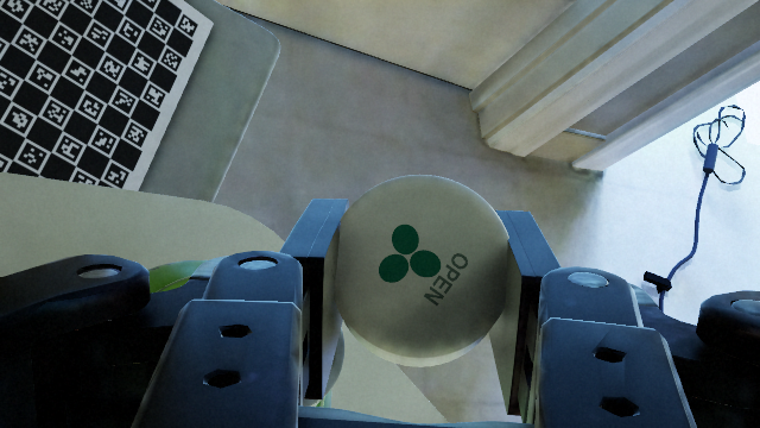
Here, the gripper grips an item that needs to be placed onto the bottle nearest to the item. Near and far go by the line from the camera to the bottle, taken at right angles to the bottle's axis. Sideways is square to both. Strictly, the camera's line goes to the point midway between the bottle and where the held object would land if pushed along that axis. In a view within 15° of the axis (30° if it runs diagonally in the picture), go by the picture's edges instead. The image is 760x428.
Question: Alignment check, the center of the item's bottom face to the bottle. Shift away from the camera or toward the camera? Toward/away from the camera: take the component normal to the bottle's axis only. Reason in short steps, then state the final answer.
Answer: Leading end at (418, 282), bottle at (283, 342)
Gap along the axis ≈ 16.6 mm
Pushed straight on, it lands at (377, 305)
Its miss has a component of 99.3 px away from the camera
Scale that way ≈ 4.73 px/mm
Offset = 99.3 / 4.73 = 21.0 mm
Answer: Toward

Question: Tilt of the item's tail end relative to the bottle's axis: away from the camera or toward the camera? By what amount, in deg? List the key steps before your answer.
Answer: Leading end at (418, 282)
10 mm back along its center line: (419, 270)
If it were straight, that would be at (447, 265)
The difference has a component of 22.3 px toward the camera
At about 4.84 px/mm, that's 22.3 / 4.84 = 4.6 mm
Its tail end leans asin(4.6 / 10) = 27° that way, so its leading end points away from the camera
Answer: 27° toward

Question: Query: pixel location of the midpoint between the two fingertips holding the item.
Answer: (419, 257)

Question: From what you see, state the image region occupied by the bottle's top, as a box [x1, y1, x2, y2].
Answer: [215, 276, 345, 412]

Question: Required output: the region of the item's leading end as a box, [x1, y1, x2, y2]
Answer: [335, 202, 502, 367]

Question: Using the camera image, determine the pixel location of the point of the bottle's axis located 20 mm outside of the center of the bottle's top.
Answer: (326, 315)

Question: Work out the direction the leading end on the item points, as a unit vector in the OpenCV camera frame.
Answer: [0.03, 0.28, 0.96]
